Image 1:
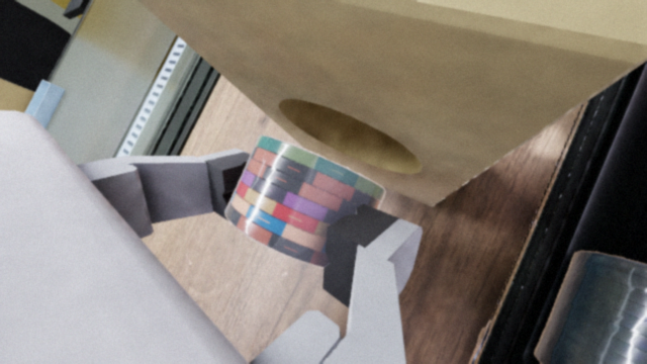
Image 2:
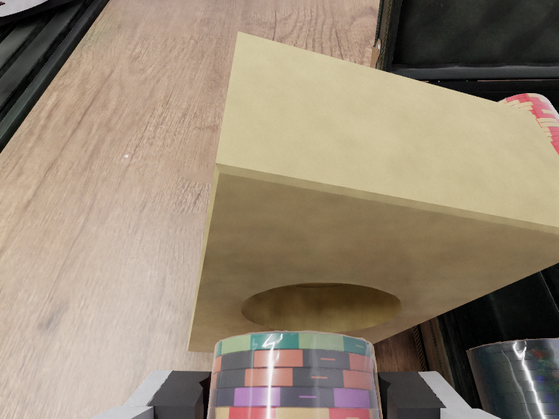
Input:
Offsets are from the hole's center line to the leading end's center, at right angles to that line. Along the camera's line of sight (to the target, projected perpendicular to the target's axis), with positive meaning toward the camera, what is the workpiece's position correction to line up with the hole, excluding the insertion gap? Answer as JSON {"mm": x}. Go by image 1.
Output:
{"mm": 6.8}
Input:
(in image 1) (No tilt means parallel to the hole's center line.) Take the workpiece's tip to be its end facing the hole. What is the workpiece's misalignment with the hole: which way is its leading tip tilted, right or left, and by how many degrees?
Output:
Left, 2 degrees
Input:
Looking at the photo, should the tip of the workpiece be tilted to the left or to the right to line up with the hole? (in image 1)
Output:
To the right.
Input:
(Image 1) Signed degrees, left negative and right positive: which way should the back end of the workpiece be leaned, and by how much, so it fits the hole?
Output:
-2°
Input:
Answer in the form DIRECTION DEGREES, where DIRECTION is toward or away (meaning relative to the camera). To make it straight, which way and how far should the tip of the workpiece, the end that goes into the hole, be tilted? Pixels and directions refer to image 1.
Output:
away 2
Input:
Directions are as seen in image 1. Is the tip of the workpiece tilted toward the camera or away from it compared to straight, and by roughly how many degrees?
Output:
Toward the camera, 2°
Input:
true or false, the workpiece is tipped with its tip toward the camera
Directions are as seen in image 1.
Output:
true
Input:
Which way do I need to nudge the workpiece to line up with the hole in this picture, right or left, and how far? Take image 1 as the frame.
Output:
Right, 3.8 mm
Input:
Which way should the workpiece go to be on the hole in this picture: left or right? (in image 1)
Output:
right
